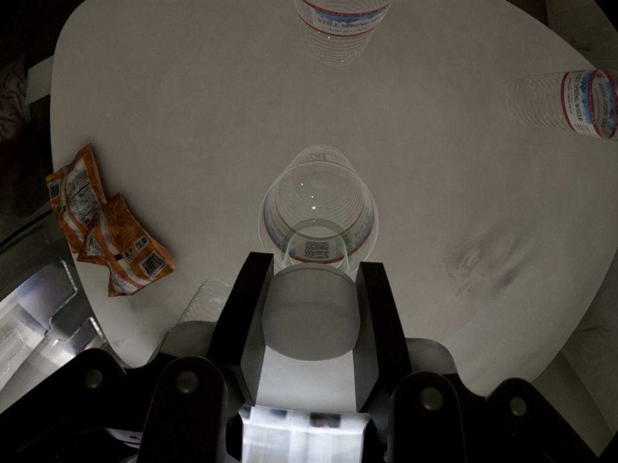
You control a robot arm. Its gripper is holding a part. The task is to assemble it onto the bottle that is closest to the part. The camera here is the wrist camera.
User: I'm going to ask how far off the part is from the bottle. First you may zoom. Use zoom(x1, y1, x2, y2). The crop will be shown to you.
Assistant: zoom(210, 190, 390, 370)
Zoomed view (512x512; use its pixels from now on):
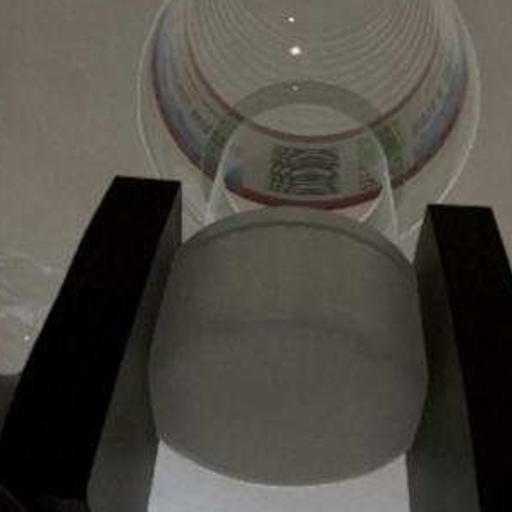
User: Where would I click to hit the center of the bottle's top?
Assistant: [303, 180]
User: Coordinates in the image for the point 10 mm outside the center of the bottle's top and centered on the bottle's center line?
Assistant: [301, 216]
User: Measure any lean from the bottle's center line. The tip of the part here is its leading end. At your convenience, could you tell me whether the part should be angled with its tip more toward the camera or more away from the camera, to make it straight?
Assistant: Away
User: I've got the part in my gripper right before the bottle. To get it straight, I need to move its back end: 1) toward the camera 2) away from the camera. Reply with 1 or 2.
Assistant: 1
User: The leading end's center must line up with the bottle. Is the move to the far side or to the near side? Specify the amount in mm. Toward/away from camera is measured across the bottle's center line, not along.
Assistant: Far side, 0.1 mm
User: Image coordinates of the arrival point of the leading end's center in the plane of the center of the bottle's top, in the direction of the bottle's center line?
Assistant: [298, 179]
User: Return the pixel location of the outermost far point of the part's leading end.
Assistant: [285, 392]
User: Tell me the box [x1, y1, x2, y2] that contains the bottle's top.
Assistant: [201, 85, 405, 264]
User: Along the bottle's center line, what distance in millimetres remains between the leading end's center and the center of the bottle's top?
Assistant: 29.8 mm
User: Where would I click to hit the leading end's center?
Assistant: [289, 310]
